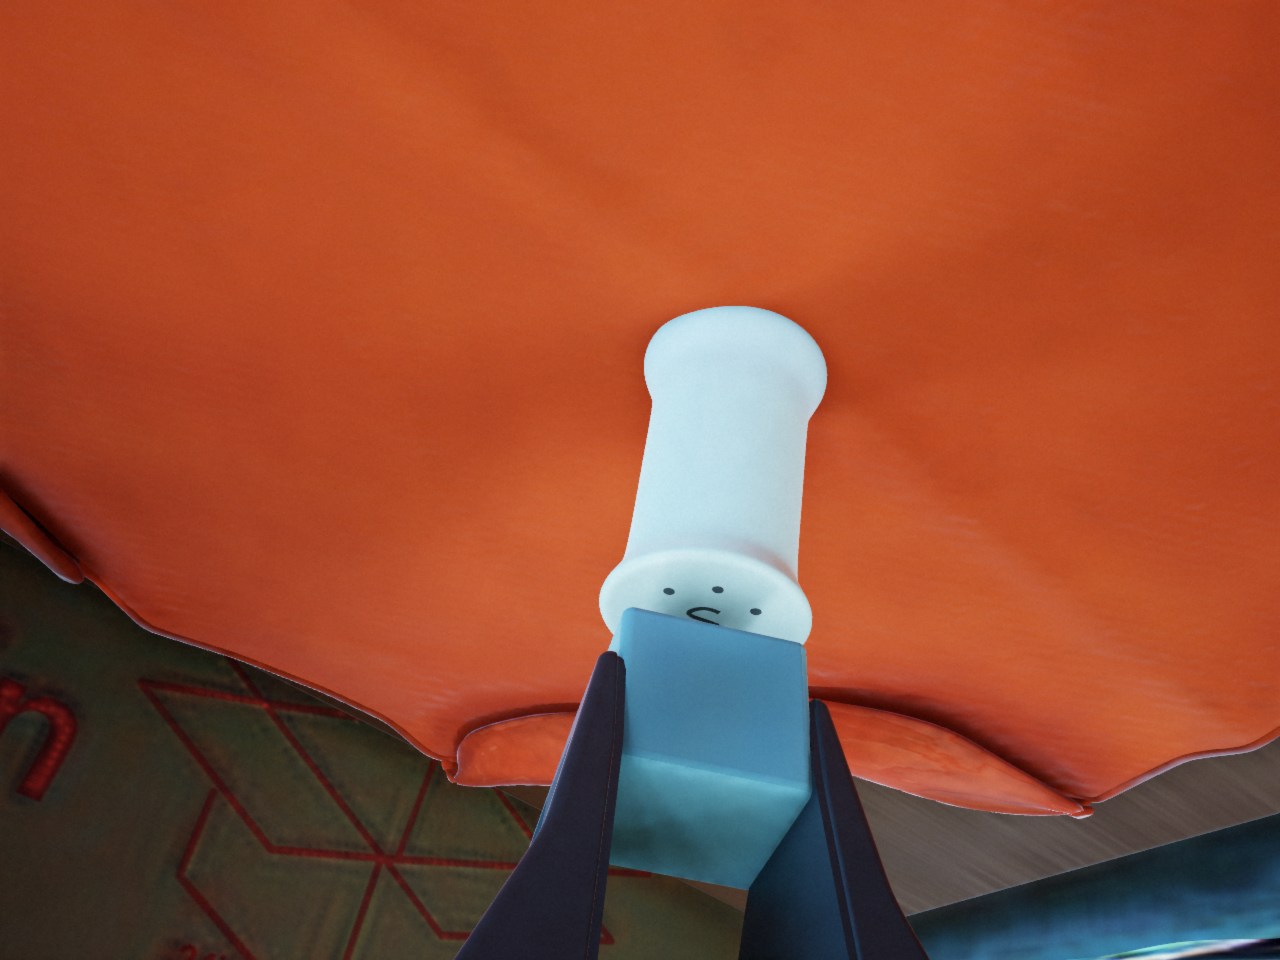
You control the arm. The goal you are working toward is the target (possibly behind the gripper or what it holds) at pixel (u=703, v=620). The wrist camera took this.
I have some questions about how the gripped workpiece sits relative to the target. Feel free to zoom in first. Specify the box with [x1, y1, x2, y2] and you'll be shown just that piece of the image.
[450, 470, 940, 960]
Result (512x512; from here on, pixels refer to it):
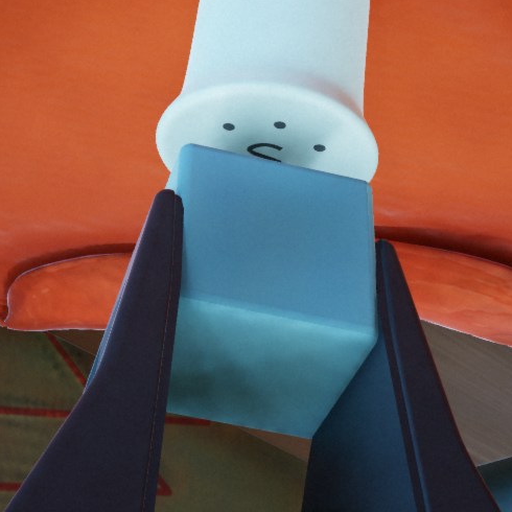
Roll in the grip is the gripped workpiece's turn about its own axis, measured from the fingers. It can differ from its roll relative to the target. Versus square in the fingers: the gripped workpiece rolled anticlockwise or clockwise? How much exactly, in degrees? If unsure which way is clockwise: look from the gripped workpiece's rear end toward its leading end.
Anticlockwise, 2°
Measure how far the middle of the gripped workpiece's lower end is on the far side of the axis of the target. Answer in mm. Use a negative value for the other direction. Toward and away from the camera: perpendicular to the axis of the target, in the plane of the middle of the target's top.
-2.0
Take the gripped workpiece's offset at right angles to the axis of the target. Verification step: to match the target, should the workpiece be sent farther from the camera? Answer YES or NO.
YES
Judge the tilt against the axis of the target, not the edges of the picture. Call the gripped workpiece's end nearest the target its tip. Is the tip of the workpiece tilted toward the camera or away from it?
away
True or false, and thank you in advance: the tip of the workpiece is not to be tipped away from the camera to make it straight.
True
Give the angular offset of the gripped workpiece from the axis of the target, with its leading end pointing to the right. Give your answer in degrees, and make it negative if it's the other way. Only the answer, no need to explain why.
-5
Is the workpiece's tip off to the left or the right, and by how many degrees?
The left, 5°
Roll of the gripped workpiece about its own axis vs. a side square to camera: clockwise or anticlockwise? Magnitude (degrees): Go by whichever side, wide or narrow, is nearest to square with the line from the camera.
Clockwise, 15°
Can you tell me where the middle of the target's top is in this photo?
(265, 157)
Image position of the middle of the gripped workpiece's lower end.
(252, 215)
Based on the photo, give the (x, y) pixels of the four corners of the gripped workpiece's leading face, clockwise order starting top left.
(182, 136), (375, 177), (315, 286), (138, 250)
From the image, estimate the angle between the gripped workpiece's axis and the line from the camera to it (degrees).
51°
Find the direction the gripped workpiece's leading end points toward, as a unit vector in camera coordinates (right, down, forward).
[0.05, -0.68, 0.73]
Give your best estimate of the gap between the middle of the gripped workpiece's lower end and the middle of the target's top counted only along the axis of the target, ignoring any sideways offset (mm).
10.2 mm
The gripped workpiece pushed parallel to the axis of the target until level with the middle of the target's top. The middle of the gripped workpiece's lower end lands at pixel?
(261, 148)
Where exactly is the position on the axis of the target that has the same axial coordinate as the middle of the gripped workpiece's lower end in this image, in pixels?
(256, 224)
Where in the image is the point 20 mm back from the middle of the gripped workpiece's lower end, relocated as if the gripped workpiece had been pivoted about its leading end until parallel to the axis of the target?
(233, 363)
